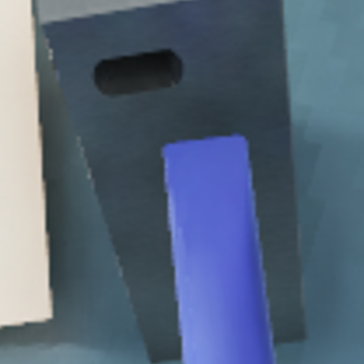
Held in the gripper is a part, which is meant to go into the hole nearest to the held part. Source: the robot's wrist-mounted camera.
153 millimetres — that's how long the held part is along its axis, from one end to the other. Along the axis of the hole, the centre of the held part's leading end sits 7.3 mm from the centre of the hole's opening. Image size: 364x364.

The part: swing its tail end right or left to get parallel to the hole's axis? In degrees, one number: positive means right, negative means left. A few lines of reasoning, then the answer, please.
Leading end at (204, 141)
20 mm back along its center line: (223, 307)
If it were straight, that would be at (230, 321)
The difference has a component of 5.5 px left
At about 10.54 px/mm, that's 5.5 / 10.54 = 0.5 mm
Its tail end leans asin(0.5 / 20) = 1° that way, so its leading end points right
Answer: 1
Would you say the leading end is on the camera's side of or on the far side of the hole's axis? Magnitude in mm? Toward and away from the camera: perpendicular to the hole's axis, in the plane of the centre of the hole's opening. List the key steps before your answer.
Leading end at (204, 141), hole at (138, 73)
Gap along the axis ≈ 7.3 mm
Pushed straight in, it lands at (195, 79)
Its miss has a component of 13.7 px away from the camera
Scale that way ≈ 5.9 px/mm
Offset = 13.7 / 5.9 = 2.3 mm
Answer: 2.3 mm to the far side
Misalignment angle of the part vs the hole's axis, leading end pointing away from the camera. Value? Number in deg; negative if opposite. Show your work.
If it were straight, the part would be seen about 58° from end-on
It's seen about 50° from end-on
Its tail end leans 58 - 50 = 8° towards the camera, so its leading end points away from the camera
Answer: 8
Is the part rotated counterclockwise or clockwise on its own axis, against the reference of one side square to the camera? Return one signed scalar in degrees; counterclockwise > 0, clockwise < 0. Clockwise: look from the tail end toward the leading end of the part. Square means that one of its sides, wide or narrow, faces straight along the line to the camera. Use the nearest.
1
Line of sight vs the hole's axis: 55°
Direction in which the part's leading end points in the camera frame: [-0.09, -0.89, 0.44]
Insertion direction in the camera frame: [-0.13, -0.94, 0.32]
